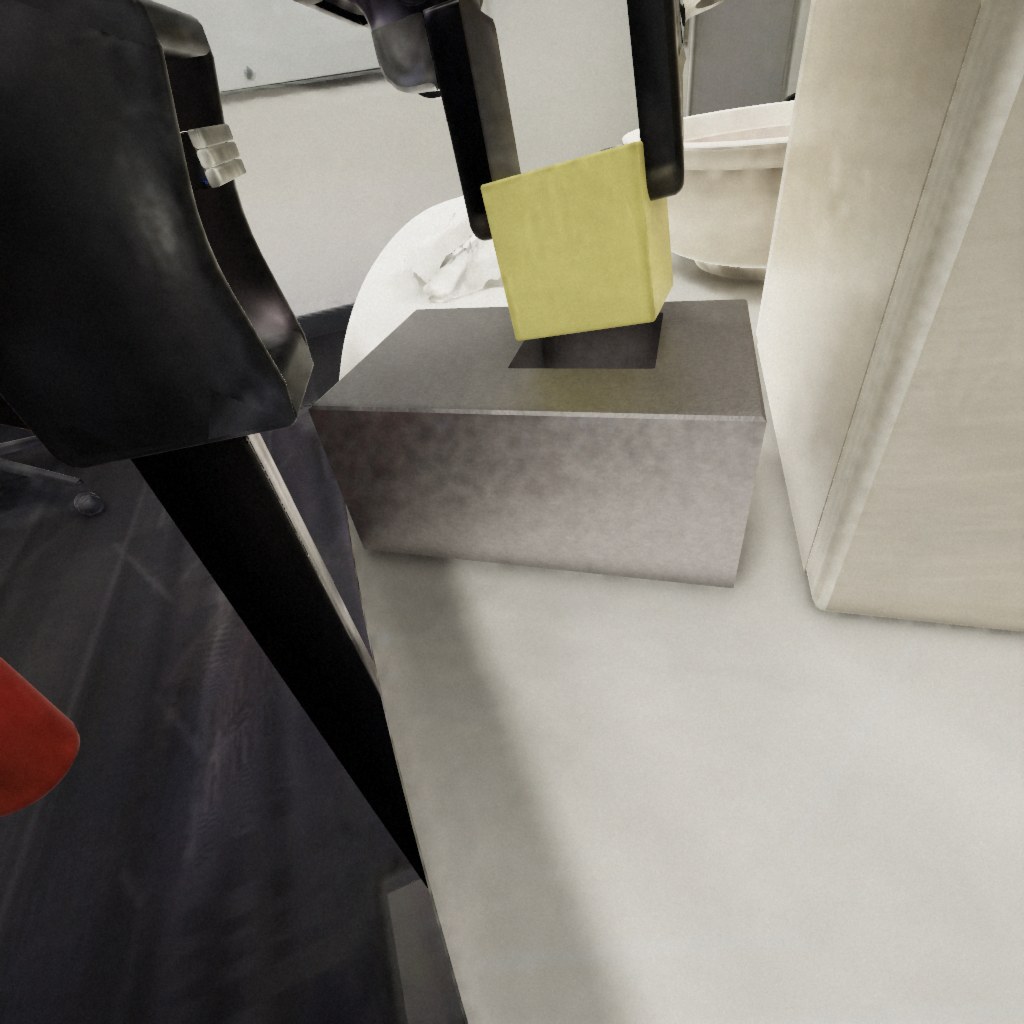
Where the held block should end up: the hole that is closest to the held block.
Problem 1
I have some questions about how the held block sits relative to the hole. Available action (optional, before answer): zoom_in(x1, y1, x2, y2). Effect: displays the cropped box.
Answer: zoom_in(420, 150, 760, 490)
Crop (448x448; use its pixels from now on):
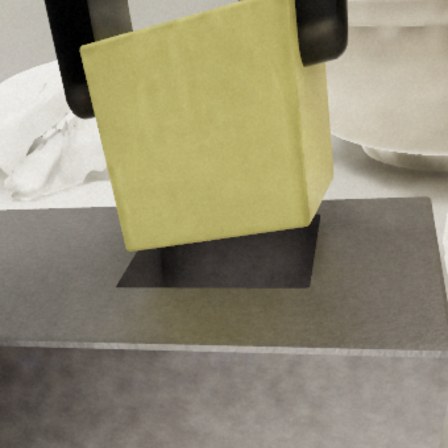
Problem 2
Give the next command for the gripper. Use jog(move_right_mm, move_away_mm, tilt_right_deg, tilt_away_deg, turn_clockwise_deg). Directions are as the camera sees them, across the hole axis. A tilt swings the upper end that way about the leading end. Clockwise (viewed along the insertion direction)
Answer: jog(-2.0, -0.8, 7, -7, -4)
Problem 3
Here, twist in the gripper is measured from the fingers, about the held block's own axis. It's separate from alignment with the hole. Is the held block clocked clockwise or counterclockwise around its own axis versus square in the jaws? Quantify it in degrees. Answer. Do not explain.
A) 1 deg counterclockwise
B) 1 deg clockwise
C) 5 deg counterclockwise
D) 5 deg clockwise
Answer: D
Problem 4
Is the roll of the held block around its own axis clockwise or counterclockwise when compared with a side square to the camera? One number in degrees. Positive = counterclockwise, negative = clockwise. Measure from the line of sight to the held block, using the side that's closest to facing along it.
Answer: -15
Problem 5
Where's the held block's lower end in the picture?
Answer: (234, 214)
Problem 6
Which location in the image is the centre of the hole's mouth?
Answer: (223, 248)
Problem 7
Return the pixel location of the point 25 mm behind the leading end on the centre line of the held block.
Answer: (210, 49)
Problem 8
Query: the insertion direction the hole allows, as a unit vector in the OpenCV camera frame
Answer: [0.12, 0.77, 0.63]
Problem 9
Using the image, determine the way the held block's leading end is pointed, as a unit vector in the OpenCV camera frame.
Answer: [0.23, 0.83, 0.50]
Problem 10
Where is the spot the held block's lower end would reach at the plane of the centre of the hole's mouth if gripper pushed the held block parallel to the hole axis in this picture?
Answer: (235, 246)
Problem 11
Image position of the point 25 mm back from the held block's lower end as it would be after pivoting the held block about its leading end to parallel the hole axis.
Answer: (231, 47)
